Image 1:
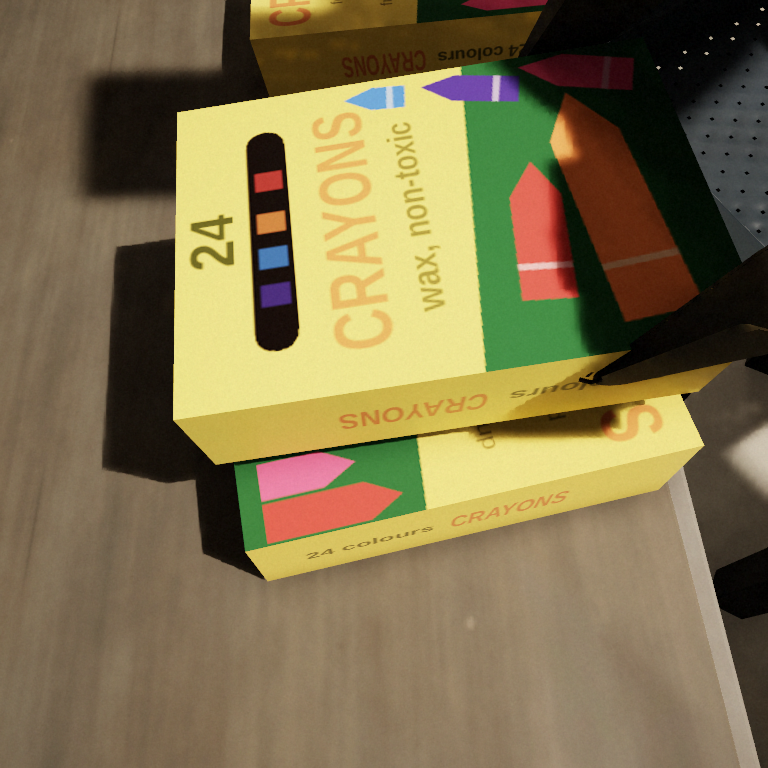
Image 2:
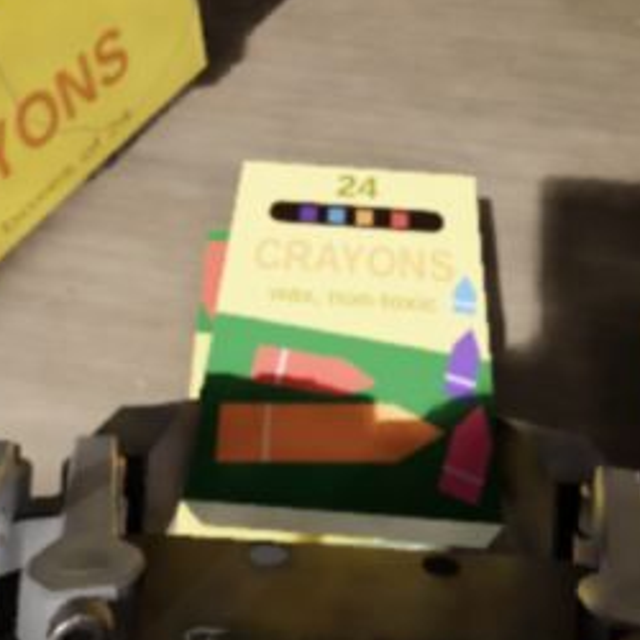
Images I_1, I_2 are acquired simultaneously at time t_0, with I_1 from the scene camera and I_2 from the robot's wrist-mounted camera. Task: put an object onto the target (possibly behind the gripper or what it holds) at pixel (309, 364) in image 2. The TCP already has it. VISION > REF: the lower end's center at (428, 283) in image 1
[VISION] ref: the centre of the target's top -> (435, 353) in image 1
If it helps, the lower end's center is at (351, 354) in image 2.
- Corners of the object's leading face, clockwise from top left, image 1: (210, 197), (604, 134), (700, 391), (215, 465)
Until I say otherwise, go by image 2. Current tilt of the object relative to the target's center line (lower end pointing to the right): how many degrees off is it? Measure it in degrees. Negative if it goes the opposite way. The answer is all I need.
1
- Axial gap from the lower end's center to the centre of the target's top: 10.1 mm
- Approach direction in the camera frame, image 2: [-0.04, 0.62, 0.78]
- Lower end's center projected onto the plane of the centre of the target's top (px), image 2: (349, 368)
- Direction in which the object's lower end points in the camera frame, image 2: [-0.03, 0.64, 0.77]
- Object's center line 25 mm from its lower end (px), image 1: (426, 207)
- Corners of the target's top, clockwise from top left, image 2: (206, 229), (411, 229), (445, 542), (172, 546)
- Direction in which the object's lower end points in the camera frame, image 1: [0.08, 0.42, 0.90]
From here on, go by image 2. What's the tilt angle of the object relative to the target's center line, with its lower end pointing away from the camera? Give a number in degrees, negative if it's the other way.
-1
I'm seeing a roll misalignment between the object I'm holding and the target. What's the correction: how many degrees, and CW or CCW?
5° CCW
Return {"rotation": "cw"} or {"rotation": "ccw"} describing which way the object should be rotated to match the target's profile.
{"rotation": "ccw"}
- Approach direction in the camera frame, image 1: [0.06, 0.43, 0.90]
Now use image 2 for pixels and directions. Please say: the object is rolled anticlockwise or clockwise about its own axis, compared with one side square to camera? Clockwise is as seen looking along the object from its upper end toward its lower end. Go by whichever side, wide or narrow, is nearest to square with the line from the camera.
Anticlockwise
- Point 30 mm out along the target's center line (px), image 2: (311, 316)
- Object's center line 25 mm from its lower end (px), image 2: (356, 309)
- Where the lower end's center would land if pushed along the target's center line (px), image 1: (428, 308)
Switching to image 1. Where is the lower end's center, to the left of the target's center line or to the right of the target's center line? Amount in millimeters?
Left, 1.7 mm
